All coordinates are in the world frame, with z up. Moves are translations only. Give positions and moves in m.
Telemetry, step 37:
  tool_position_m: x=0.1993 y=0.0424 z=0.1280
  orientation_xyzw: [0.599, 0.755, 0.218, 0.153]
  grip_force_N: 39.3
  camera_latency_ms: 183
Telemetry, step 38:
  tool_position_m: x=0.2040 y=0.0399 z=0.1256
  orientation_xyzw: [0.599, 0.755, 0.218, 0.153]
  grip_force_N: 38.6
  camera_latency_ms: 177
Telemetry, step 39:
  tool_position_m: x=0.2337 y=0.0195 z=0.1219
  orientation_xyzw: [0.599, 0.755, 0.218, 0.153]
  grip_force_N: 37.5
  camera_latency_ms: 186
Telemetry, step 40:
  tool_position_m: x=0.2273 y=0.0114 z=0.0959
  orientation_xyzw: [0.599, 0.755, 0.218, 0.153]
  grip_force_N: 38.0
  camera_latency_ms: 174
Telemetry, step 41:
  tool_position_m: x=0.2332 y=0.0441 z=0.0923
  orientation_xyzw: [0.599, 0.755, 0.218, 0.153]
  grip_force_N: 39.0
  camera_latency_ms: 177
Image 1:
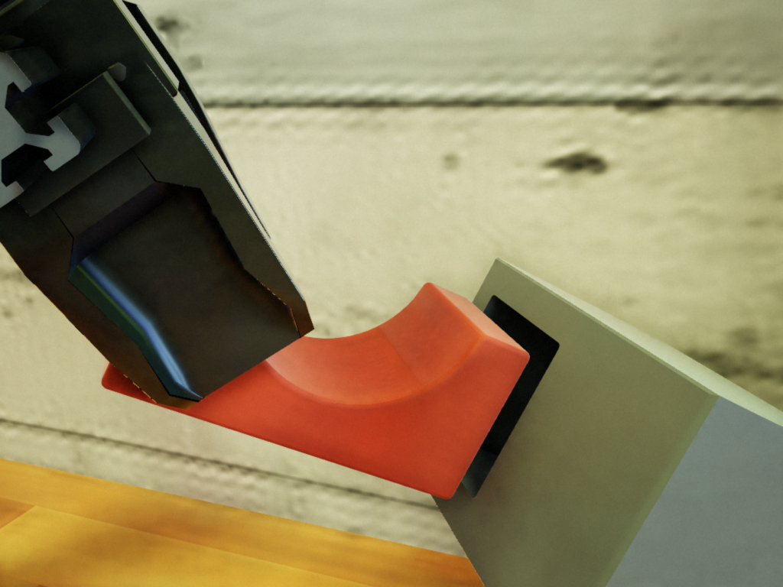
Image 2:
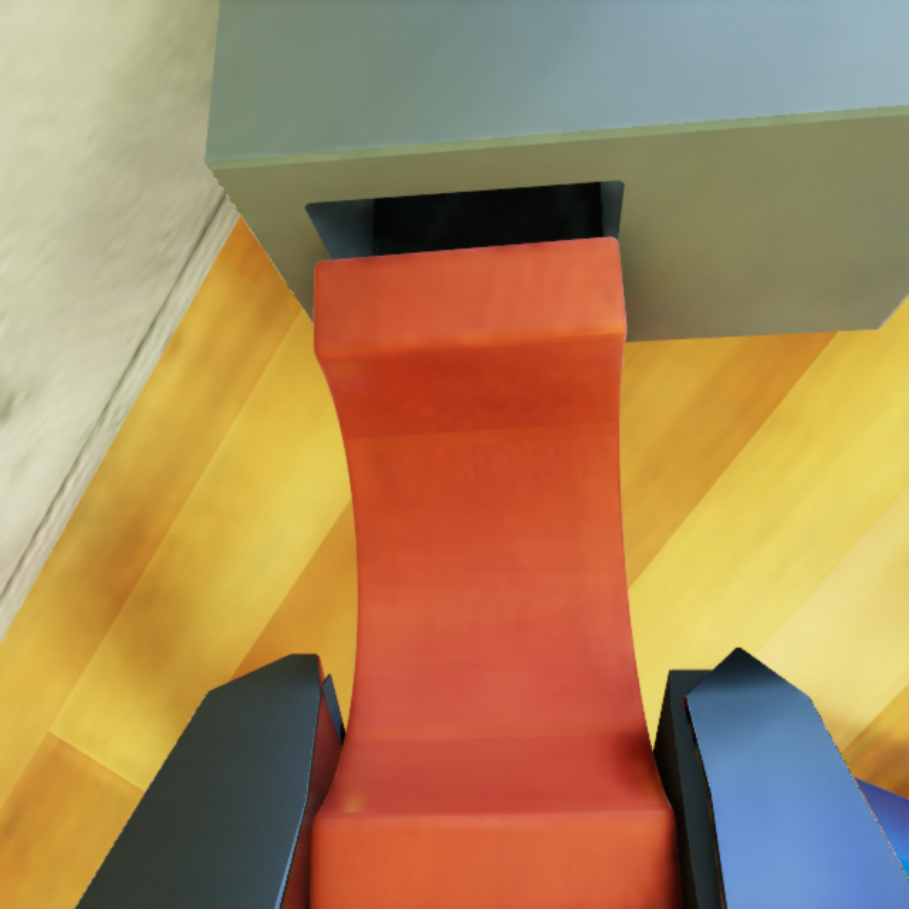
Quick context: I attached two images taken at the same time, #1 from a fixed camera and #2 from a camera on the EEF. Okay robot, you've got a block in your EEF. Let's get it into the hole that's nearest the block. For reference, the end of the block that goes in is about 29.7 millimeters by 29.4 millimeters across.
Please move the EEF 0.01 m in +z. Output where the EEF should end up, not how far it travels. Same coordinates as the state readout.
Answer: x=0.2332 y=0.0441 z=0.1023
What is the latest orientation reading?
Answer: [0.599, 0.755, 0.218, 0.153]
